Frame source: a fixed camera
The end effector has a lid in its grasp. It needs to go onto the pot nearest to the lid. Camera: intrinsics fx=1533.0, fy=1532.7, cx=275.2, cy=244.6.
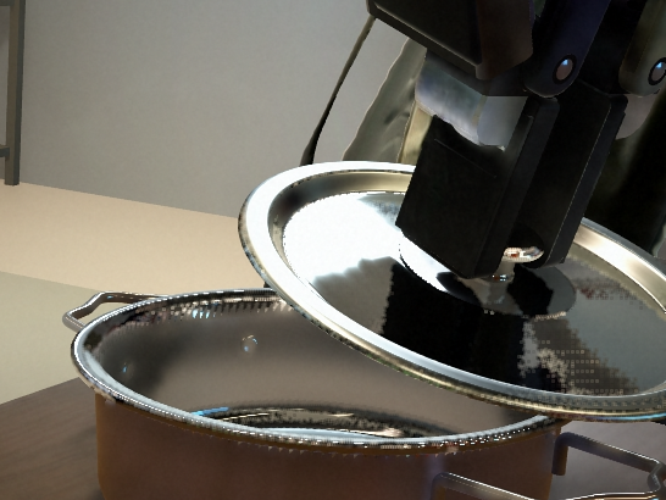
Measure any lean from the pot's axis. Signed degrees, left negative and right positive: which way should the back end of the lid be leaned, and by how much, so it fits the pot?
-12°
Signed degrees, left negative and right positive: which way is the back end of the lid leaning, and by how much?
+12°
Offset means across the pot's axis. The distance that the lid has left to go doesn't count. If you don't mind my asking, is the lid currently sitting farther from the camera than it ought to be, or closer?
farther
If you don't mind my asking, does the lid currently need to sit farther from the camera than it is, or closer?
closer
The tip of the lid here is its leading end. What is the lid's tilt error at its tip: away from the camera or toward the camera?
The tip is off by 11° away from the camera.
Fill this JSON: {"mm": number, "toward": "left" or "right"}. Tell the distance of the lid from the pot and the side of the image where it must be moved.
{"mm": 27.9, "toward": "left"}
